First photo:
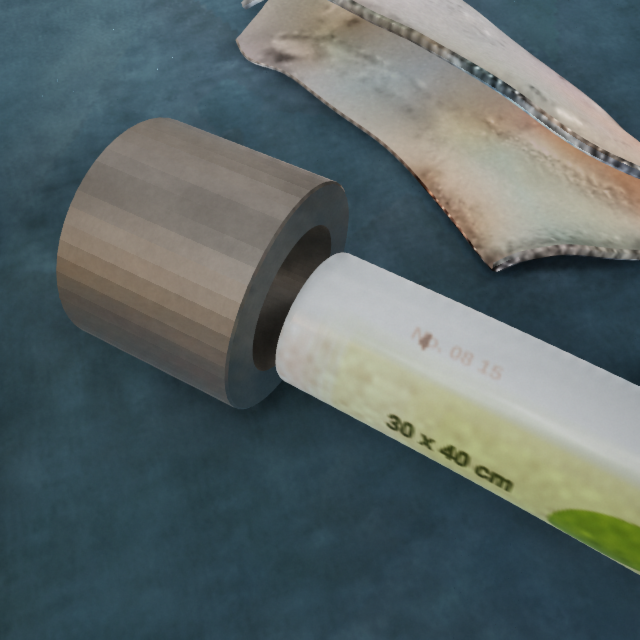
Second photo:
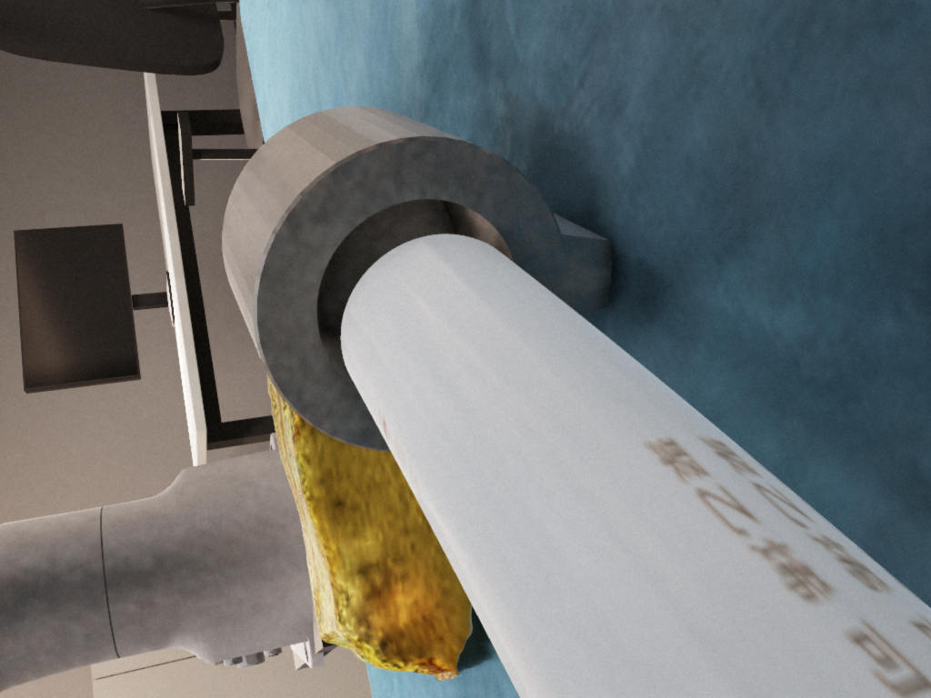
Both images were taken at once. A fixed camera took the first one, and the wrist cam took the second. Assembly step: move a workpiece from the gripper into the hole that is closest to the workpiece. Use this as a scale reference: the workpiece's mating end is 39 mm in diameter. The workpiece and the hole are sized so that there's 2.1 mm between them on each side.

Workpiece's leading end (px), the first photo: (311, 314)
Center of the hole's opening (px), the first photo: (294, 299)
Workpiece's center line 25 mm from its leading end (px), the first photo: (392, 356)
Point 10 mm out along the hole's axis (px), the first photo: (326, 313)
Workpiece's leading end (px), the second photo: (434, 324)
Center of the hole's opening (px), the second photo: (421, 305)
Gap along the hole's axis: 6.4 mm
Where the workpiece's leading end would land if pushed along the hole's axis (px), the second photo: (423, 314)
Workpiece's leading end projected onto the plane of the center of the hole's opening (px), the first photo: (290, 305)
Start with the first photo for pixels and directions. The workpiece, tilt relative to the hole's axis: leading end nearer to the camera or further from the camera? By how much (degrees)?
2 deg further
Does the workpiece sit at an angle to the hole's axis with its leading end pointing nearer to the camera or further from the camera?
Further
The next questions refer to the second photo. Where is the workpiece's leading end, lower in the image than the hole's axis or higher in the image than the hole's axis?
Lower
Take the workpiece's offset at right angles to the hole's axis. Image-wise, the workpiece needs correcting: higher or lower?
Higher
